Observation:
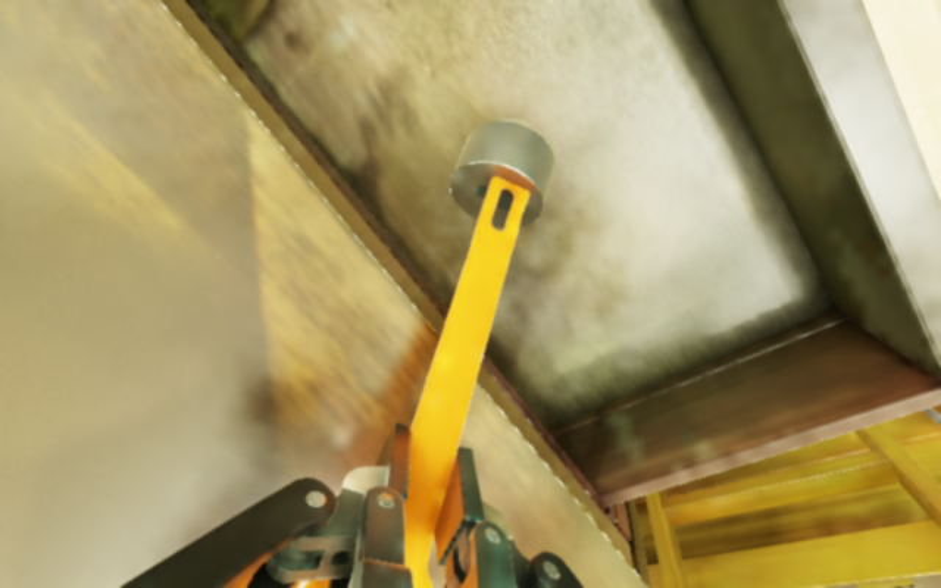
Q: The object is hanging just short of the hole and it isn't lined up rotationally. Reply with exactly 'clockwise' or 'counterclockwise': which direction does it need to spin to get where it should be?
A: clockwise
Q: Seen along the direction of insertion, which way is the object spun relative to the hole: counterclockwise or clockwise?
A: It's spun counterclockwise.
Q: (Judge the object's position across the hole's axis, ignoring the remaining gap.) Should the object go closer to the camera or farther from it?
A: Farther
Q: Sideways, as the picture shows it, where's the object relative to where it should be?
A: Too far right
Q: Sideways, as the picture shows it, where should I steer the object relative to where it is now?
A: Further left
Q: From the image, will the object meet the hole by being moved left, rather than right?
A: Yes
